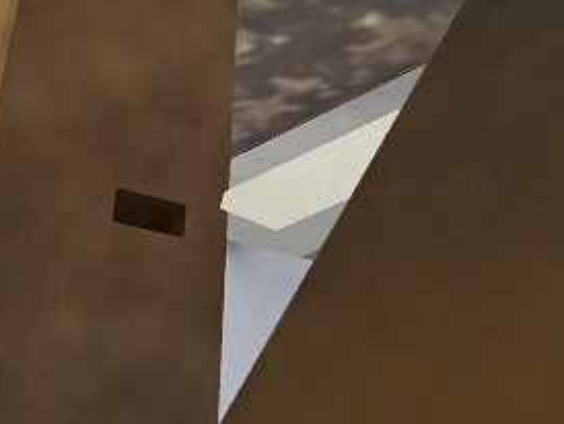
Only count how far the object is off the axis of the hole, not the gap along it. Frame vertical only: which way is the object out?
Toward the bottom
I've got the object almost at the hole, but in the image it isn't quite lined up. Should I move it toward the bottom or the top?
top
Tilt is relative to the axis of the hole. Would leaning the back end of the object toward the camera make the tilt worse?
Yes
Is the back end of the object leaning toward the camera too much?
Yes
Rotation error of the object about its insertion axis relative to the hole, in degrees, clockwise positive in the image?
+10
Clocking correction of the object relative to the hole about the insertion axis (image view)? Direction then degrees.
CCW 10 deg
